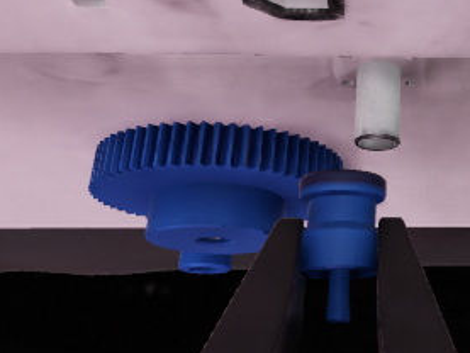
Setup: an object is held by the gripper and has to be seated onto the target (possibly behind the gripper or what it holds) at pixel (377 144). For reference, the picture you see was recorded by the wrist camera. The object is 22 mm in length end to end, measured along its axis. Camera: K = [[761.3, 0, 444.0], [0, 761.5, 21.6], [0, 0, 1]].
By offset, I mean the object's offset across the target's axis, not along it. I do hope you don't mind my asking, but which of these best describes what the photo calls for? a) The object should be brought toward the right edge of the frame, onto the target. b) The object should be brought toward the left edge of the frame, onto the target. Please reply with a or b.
a

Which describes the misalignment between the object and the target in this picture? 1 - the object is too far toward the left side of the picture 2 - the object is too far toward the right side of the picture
1

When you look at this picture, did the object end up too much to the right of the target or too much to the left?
left

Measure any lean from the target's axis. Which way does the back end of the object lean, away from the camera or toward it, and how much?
Away from the camera, 2 degrees.

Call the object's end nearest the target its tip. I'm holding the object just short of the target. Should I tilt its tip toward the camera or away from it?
Away from the camera.

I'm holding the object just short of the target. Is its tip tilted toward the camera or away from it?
Toward the camera.

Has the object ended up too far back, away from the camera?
No

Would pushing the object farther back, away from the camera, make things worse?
No
